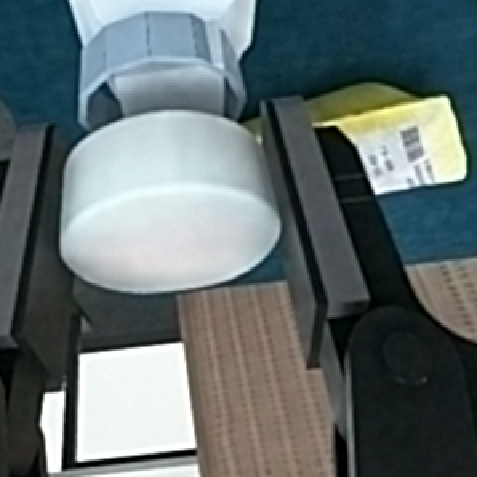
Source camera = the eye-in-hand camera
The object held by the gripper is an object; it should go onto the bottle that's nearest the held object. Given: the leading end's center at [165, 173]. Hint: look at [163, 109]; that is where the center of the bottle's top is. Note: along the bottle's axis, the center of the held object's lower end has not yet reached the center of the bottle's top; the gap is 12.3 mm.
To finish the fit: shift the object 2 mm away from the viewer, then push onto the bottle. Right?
Not yet. That move goes the wrong way. Tilt the object's back end 3 degrees away from the viewer, pivoting on its leading end. Move the object 2 mm toward the viewer. Then slide it straight on.
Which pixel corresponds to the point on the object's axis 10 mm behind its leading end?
[169, 225]
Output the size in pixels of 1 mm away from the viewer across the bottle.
3.1
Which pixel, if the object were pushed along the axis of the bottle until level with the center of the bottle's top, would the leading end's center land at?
[161, 116]
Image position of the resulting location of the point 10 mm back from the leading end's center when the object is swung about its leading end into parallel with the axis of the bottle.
[170, 227]
